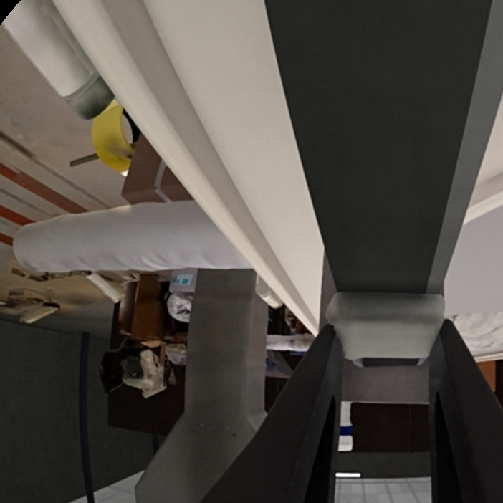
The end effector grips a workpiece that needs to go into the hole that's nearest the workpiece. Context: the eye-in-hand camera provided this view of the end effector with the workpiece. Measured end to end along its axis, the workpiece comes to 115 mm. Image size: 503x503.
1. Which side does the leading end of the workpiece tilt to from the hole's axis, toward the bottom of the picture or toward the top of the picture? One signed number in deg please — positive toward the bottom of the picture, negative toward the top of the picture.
12
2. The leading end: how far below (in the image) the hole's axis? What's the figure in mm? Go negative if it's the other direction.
0.3
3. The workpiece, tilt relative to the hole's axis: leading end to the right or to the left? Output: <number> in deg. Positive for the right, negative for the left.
-1
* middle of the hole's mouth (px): [389, 354]
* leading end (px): [387, 349]
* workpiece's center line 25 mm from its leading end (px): [388, 311]
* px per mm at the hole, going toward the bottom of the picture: 3.1
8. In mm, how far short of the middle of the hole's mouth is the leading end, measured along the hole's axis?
Hard to tell when looking along the axis: roughly 17 to 29 mm. A look from the side would settle it.
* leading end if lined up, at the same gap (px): [387, 348]
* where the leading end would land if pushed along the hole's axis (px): [389, 355]
